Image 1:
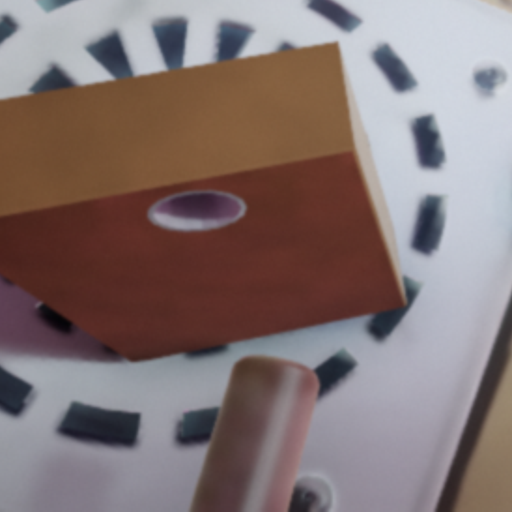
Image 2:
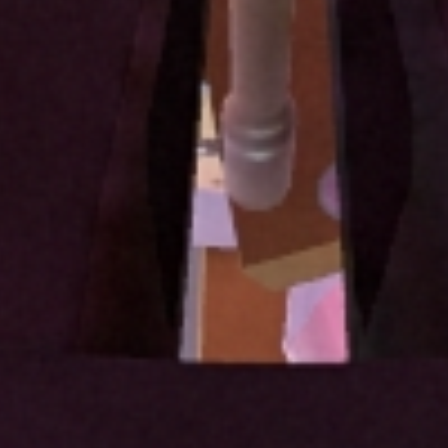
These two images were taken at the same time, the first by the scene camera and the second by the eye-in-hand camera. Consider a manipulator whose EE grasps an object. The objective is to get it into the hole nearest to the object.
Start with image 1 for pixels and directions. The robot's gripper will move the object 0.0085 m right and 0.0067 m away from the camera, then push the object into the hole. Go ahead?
Not yet. That move goes the wrong way. Tilt the object's rear end 21° right, pivoting on its leading end. Move the object 0.0085 m left and 0.0067 m away from the camera. Then push it straight in.
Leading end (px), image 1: (278, 368)
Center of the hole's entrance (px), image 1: (197, 211)
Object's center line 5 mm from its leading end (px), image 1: (267, 406)
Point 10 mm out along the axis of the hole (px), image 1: (202, 276)
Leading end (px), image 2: (257, 182)
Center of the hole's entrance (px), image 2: (352, 188)
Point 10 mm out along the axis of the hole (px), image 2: (335, 172)
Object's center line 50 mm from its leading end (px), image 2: (260, 70)
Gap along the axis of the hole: 0.0264 m
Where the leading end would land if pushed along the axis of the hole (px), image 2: (307, 225)
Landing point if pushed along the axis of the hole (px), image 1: (259, 185)
